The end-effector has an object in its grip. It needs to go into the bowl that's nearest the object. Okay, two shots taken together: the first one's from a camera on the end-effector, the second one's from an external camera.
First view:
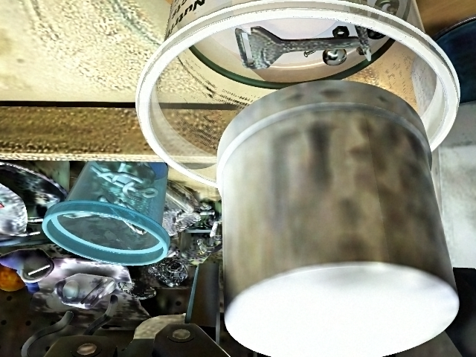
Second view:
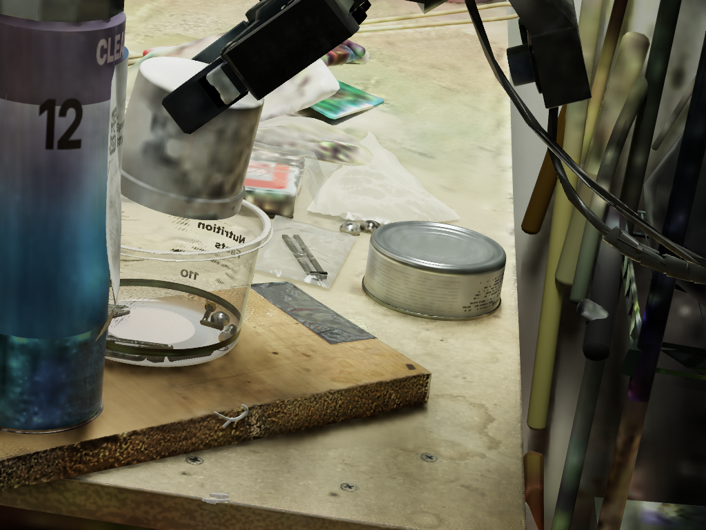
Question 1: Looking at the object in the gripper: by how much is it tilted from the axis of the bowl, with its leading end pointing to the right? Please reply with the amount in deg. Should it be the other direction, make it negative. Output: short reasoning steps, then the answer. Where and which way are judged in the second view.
Leading end at x=173, y=189
20 mm back along its center line: x=183, y=153
If it were straight, that would be at x=177, y=151
The difference has a component of 6.2 px to the right
At about 2.0 px/mm, that's 6.2 / 2.0 = 3.1 mm
Its back end leans asin(3.1 / 20) = 9° that way, so its leading end points to the left
Answer: -9
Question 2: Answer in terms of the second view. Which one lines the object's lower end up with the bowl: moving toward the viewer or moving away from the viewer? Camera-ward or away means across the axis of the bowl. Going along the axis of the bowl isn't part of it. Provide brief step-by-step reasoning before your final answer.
The second view: leading end at x=173, y=189, bowl at x=159, y=214
The first view: leading end at x=319, y=158, bowl at x=291, y=126
Let g be the gap along the axis, d the offset away from the second view's camera, and s the offset to the right in the second view
s ≈ 5.5 mm
In the second view it looks 13.4 mm out along the axis: 0.95 g + 0.32 d = 13.4
In the first view it looks 9.4 mm across the axis (right is positive): -1.0 d - 0.03 s = 9.4
Solving: g = 17.3 mm, d = -9.6 mm
Answer: away
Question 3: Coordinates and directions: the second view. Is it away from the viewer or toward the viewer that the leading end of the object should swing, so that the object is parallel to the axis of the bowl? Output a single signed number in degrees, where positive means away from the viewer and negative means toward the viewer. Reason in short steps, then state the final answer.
Leading end at x=173, y=189
20 mm back along its center line: x=183, y=153
If it were straight, that would be at x=177, y=151
The difference has a component of 0.6 px toward the viewer
At about 0.58 px/mm, that's 0.6 / 0.58 = 1.0 mm
Its back end leans asin(1.0 / 20) = 3° that way, so its leading end points away from the viewer
Answer: -3
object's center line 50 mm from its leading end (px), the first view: x=337, y=291
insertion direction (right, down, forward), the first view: [0.03, -0.87, 0.48]
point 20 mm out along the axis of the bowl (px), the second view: x=163, y=177
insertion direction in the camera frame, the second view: [-0.13, 0.93, 0.34]
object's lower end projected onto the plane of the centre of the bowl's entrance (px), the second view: x=170, y=221
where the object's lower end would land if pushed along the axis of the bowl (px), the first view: x=317, y=116
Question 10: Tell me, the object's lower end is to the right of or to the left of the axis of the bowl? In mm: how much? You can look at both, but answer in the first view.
right, 9.6 mm
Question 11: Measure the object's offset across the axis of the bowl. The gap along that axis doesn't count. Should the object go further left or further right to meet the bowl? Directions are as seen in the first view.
left
